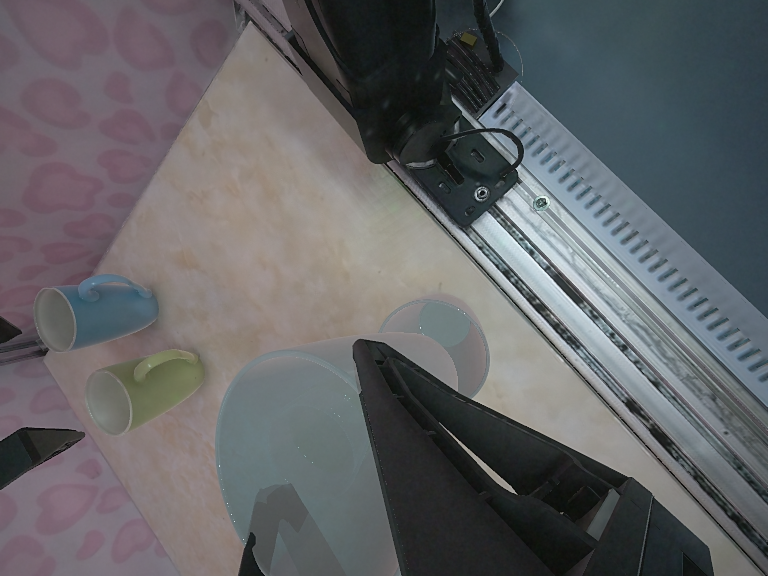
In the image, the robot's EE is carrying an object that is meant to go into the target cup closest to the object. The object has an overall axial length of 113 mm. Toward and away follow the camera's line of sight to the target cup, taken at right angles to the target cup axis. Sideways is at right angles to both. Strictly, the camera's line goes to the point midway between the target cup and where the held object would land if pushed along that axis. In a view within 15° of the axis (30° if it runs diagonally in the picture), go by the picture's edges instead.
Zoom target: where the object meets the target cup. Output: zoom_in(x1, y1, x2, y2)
zoom_in(80, 146, 510, 576)
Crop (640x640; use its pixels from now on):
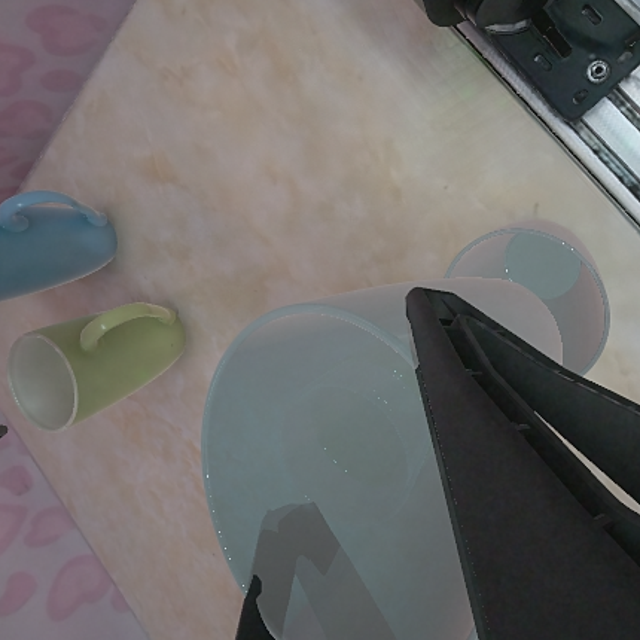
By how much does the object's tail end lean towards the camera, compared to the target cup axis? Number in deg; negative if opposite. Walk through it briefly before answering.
Leading end at (498, 341)
50 mm back along its center line: (450, 382)
If it were straight, that would be at (470, 400)
The difference has a component of 4.4 px closer to the camera
At about 2.6 px/mm, that's 4.4 / 2.6 = 1.7 mm
Its tail end leans asin(1.7 / 50) = 2° that way, so its leading end points farther from the camera
So: 2
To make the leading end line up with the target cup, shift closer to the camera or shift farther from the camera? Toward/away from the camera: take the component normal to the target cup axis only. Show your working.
Leading end at (498, 341), target cup at (519, 312)
Gap along the axis ≈ 10.9 mm
Pushed straight in, it lands at (502, 332)
Its miss has a component of 25.2 px farther from the camera
Scale that way ≈ 1.97 px/mm
Offset = 25.2 / 1.97 = 12.8 mm
So: Closer
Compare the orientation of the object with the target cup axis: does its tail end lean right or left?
Left
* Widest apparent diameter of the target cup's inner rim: 167 px
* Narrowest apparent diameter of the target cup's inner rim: 151 px
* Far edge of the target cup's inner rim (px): (488, 379)
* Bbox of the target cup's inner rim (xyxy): [443, 234, 604, 390]
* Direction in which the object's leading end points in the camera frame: [0.43, 0.00, 0.90]
